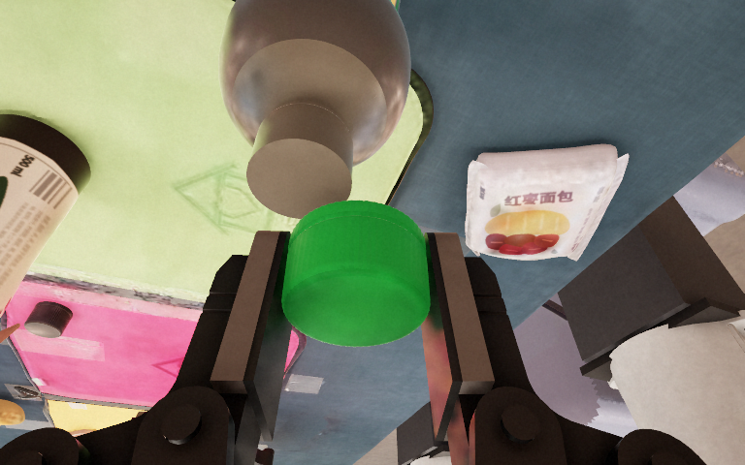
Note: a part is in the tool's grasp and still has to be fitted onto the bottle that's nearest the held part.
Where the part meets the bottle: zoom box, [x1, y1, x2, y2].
[150, 80, 530, 460]
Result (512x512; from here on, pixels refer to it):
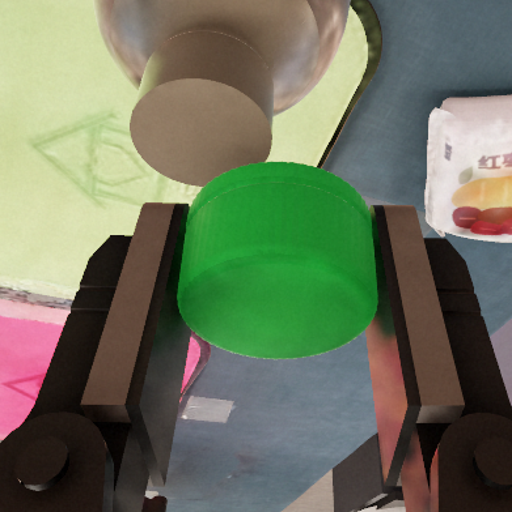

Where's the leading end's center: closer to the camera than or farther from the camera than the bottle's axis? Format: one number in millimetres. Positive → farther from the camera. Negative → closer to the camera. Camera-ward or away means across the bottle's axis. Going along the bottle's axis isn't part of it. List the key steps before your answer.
Leading end at x=280, y=225, bottle at x=201, y=137
Gap along the axis ≈ 16.9 mm
Pushed straight on, it lands at x=281, y=157
Its miss has a component of 11.8 px farther from the camera
Scale that way ≈ 4.05 px/mm
Offset = 11.8 / 4.05 = 2.9 mm
Final answer: 2.9

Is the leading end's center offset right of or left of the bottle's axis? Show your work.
Leading end at x=280, y=225, bottle at x=201, y=137
Gap along the axis ≈ 16.9 mm
Pushed straight on, it lands at x=281, y=157
Its miss has a component of 81.0 px right
Scale that way ≈ 5.44 px/mm
Offset = 81.0 / 5.44 = 14.9 mm
Final answer: Right
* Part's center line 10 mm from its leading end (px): x=278, y=273
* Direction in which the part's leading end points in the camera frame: [0.00, -0.73, 0.68]
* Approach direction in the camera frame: [-0.01, -0.73, 0.68]
